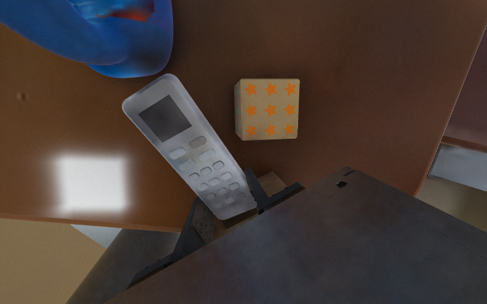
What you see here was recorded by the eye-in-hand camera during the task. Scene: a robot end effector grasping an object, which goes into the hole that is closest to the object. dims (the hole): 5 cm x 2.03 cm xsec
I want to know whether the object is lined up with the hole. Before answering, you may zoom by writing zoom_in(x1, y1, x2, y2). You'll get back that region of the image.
zoom_in(110, 50, 360, 300)
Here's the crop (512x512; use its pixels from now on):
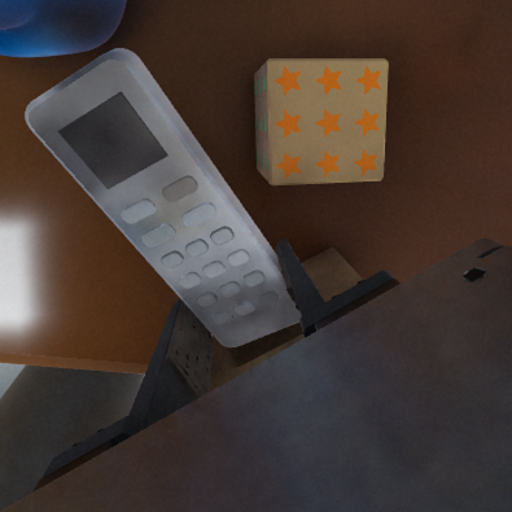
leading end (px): (268, 325)
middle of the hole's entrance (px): (272, 336)
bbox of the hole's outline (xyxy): [225, 306, 321, 368]
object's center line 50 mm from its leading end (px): (211, 252)
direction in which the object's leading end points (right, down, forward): [0.48, 0.75, 0.45]
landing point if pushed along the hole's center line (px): (271, 331)

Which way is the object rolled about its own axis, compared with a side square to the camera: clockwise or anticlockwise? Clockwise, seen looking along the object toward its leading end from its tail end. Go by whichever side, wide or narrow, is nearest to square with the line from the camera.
clockwise

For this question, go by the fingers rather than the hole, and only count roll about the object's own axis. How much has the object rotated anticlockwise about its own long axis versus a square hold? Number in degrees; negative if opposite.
-12

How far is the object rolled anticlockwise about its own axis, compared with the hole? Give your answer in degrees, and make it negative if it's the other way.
-15

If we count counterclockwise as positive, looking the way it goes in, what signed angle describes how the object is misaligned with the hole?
-15°

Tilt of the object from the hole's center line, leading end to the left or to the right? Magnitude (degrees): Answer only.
right, 7°

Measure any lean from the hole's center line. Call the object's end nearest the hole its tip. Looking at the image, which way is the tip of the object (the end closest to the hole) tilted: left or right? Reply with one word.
right

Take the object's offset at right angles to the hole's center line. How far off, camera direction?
4.2 mm too far from the camera.

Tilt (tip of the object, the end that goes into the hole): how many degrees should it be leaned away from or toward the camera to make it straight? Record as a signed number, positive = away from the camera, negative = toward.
-10°

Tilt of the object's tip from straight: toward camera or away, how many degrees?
Away, 10°
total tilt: 13°
